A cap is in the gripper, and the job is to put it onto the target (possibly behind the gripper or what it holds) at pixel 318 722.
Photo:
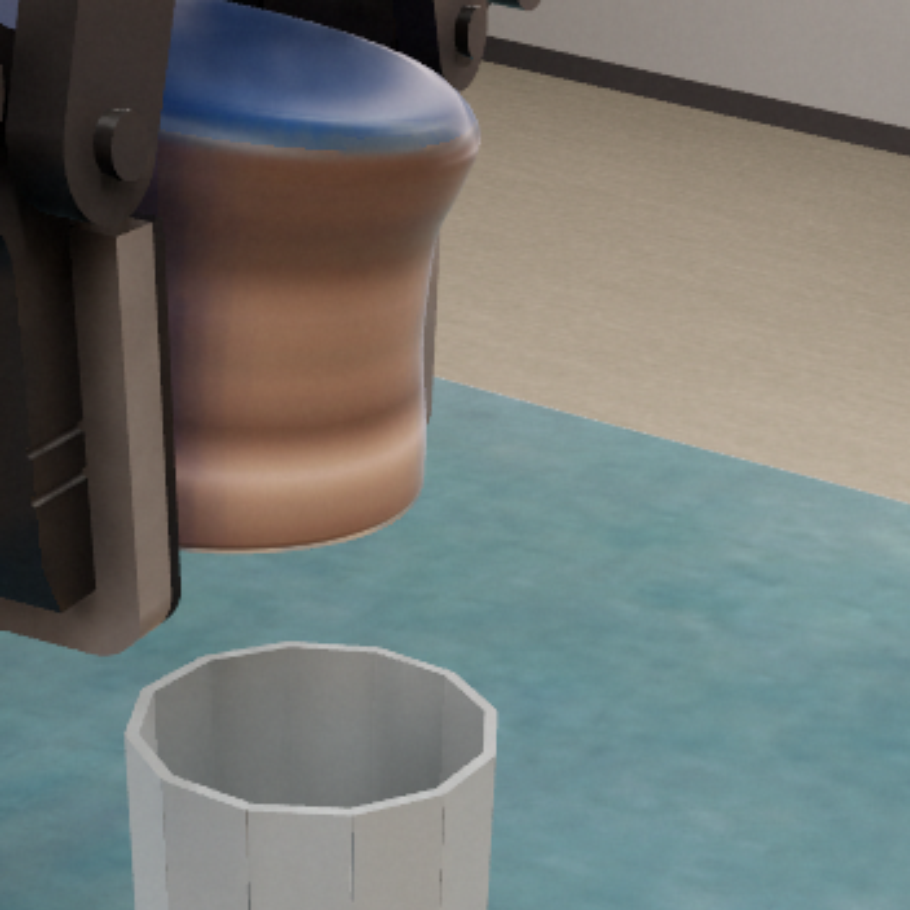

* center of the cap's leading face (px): (183, 447)
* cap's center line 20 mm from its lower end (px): (192, 248)
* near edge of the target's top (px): (325, 816)
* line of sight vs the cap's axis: 67 degrees
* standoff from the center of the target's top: 33.0 mm
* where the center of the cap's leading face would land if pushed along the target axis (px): (195, 737)
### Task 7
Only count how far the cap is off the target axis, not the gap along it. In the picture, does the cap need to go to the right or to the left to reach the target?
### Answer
It needs to go to the right.
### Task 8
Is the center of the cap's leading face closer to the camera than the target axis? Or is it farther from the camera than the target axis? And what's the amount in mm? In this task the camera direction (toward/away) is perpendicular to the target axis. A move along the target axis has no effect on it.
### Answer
3.5 mm closer
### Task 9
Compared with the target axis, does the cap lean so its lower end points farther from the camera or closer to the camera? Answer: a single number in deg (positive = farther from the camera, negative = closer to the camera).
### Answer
+2
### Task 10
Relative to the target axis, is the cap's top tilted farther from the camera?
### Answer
no
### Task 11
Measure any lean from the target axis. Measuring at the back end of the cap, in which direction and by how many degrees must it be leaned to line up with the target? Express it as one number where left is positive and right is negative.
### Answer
+4°
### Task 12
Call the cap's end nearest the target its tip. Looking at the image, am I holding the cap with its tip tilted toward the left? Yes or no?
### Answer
Yes
